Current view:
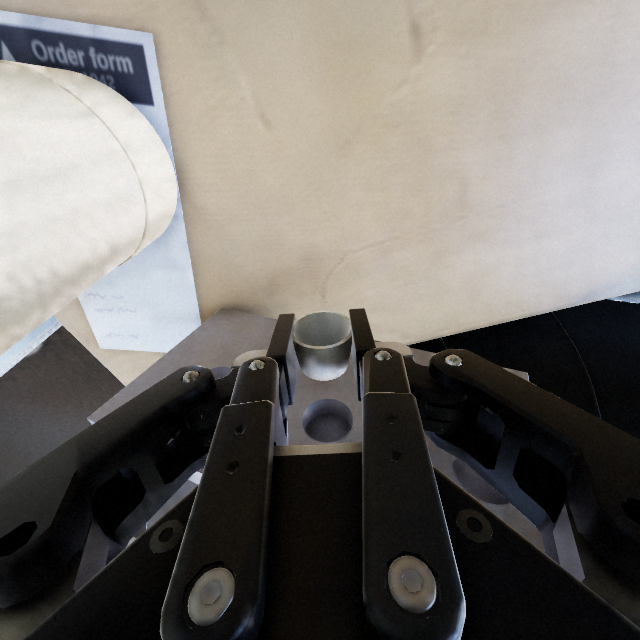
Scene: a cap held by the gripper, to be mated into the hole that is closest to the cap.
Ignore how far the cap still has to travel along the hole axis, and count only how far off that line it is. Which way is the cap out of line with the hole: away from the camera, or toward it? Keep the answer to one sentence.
It is out of line away from the camera.

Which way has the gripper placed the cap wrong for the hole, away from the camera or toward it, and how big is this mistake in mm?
Away from the camera, 5.6 mm.

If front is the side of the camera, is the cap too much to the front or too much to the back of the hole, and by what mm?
Too much to the back, 5.6 mm.
